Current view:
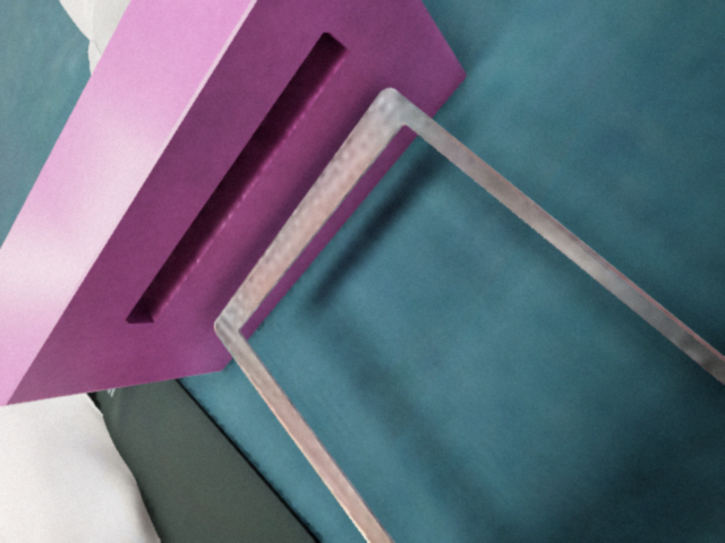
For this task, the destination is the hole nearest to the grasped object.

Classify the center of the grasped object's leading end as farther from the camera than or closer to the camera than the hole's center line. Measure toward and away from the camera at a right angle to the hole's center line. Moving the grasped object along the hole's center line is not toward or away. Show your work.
Leading end at [293, 218], hole at [226, 199]
Gap along the axis ≈ 5.6 mm
Pushed straight in, it lands at [282, 205]
Its miss has a component of 37.2 px farther from the camera
Scale that way ≈ 2.58 px/mm
Offset = 37.2 / 2.58 = 14.4 mm
So: farther
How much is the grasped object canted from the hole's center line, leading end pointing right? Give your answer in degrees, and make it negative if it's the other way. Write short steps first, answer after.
Leading end at [293, 218]
50 mm back along its center line: [426, 358]
If it were straight, that would be at [414, 366]
The difference has a component of 14.9 px right
At about 4.5 px/mm, that's 14.9 / 4.5 = 3.3 mm
Its tail end leans asin(3.3 / 50) = 4° that way, so its leading end points left
So: -4
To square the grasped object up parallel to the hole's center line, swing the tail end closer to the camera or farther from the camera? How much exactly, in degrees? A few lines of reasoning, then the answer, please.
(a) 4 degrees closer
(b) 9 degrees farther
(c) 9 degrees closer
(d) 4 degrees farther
If it were straight, the grasped object would be seen about 55° from end-on
It's seen about 59° from end-on
Its tail end leans 59 - 55 = 4° farther from the camera, so its leading end points closer to the camera
So: a
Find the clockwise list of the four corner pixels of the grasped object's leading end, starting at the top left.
[384, 83], [391, 90], [221, 324], [209, 326]
